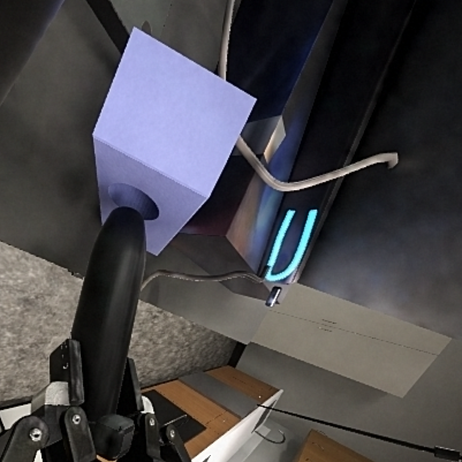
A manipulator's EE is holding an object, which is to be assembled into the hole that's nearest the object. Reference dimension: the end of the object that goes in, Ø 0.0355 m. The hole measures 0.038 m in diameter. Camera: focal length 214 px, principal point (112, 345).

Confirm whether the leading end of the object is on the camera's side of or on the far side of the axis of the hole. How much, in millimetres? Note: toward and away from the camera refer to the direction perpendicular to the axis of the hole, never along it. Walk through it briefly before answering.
Leading end at (127, 218), hole at (133, 203)
Gap along the axis ≈ 8.7 mm
Pushed straight in, it lands at (132, 206)
Its miss has a component of 3.4 px away from the camera
Scale that way ≈ 0.67 px/mm
Offset = 3.4 / 0.67 = 5.1 mm
Answer: far side, 5.1 mm
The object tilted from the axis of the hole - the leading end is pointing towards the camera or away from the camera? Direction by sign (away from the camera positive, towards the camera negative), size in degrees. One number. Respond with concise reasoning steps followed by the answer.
If it were straight, the object would be seen about 70° from end-on
It's seen about 52° from end-on
Its back end leans 70 - 52 = 18° towards the camera, so its leading end points away from the camera
Answer: 18
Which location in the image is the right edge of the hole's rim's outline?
(157, 217)
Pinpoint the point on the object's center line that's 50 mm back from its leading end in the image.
(112, 284)
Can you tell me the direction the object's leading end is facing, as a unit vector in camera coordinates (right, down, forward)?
[0.21, -0.97, 0.13]
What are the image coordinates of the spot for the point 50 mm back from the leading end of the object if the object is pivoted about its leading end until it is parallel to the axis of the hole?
(98, 284)
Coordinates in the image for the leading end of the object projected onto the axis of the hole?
(128, 216)
